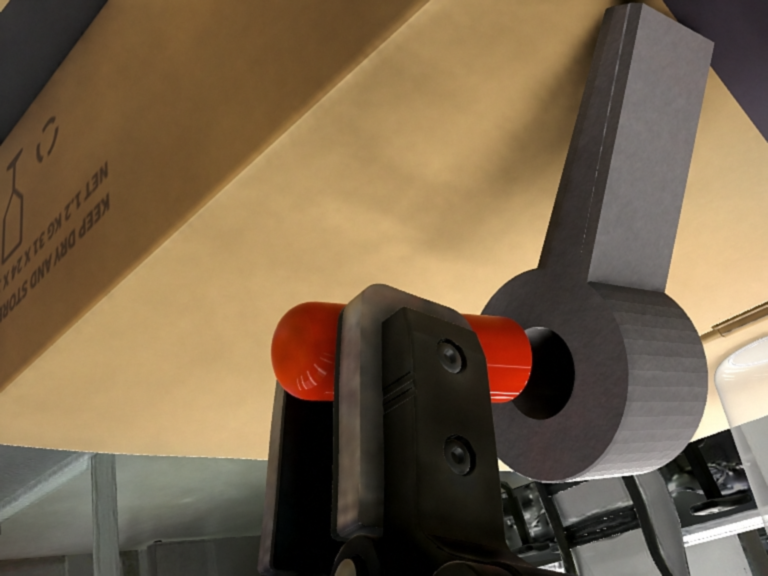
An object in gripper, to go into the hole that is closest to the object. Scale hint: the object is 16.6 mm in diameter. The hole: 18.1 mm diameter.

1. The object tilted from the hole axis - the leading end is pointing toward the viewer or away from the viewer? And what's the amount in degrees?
1° toward
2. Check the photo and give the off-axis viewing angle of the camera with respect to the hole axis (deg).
42
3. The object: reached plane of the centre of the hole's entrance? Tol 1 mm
no
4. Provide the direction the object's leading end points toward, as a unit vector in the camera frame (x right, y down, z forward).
[0.82, 0.09, 0.56]
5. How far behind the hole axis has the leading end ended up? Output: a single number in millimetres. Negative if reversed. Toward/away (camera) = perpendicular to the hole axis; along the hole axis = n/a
3.6
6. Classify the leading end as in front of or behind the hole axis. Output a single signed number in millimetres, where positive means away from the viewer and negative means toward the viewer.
3.6
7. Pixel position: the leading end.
(501, 359)
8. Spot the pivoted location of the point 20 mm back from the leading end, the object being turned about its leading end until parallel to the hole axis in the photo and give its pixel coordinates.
(422, 355)
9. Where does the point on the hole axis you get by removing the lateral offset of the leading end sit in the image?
(515, 372)
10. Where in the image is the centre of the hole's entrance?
(537, 372)
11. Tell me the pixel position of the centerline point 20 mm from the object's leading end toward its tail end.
(421, 355)
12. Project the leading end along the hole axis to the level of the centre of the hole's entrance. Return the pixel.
(524, 360)
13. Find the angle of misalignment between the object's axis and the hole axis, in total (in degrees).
1
